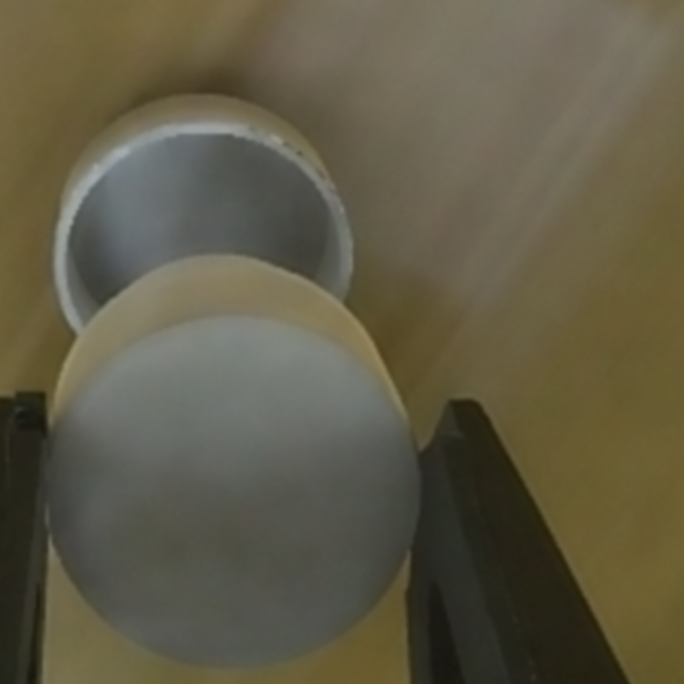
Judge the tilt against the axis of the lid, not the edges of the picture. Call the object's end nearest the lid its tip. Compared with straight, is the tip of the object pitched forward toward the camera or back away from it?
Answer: The tip is pitched back away from the camera.
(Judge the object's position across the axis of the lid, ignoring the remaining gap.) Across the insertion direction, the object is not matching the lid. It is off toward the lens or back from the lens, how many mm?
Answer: Back from the lens, 10.0 mm.
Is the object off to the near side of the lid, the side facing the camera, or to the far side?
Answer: far
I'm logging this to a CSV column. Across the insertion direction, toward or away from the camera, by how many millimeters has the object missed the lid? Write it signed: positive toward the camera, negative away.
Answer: -10.0
